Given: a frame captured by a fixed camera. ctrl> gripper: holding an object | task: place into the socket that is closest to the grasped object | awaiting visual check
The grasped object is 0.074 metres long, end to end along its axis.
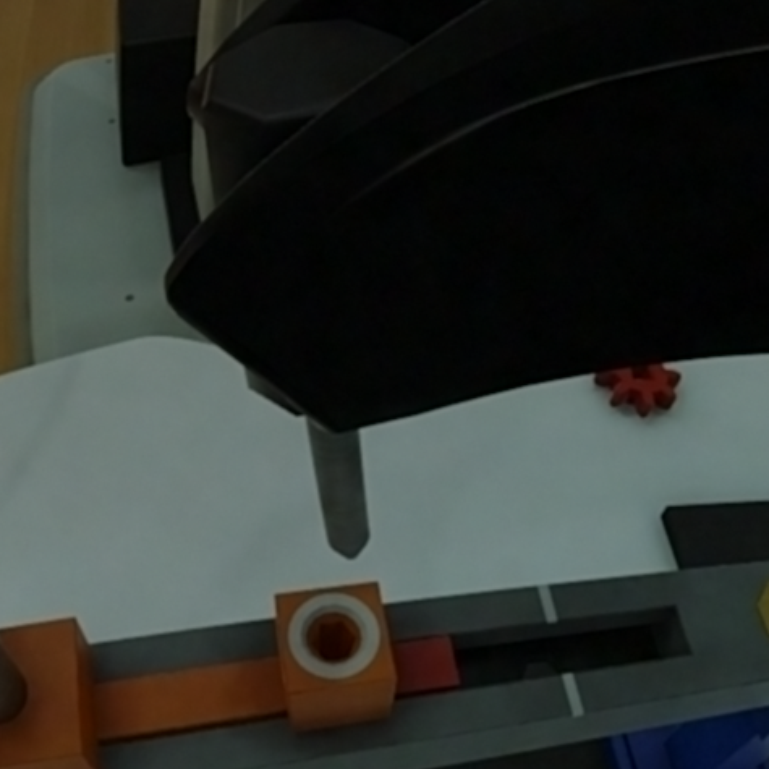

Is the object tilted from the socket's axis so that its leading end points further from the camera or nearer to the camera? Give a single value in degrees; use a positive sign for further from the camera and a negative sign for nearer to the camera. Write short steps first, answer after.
If it were straight, the object would be seen about 31° from end-on
It's seen about 30° from end-on
Its upper end leans 31 - 30 = 1° nearer to the camera, so its leading end points further from the camera
Answer: 1

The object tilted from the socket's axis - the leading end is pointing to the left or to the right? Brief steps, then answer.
Leading end at (351, 554)
50 mm back along its center line: (318, 286)
If it were straight, that would be at (388, 279)
The difference has a component of 67.6 px to the left
At about 10.44 px/mm, that's 67.6 / 10.44 = 6.5 mm
Its upper end leans asin(6.5 / 50) = 7° that way, so its leading end points to the right
Answer: Right

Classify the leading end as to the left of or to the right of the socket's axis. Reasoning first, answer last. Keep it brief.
Leading end at (351, 554), socket at (334, 634)
Gap along the axis ≈ 24.6 mm
Pushed straight in, it lands at (345, 633)
Its miss has a component of 11.3 px to the right
Scale that way ≈ 6.04 px/mm
Offset = 11.3 / 6.04 = 1.9 mm
Answer: Right
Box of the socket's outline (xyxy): [304, 607, 364, 663]
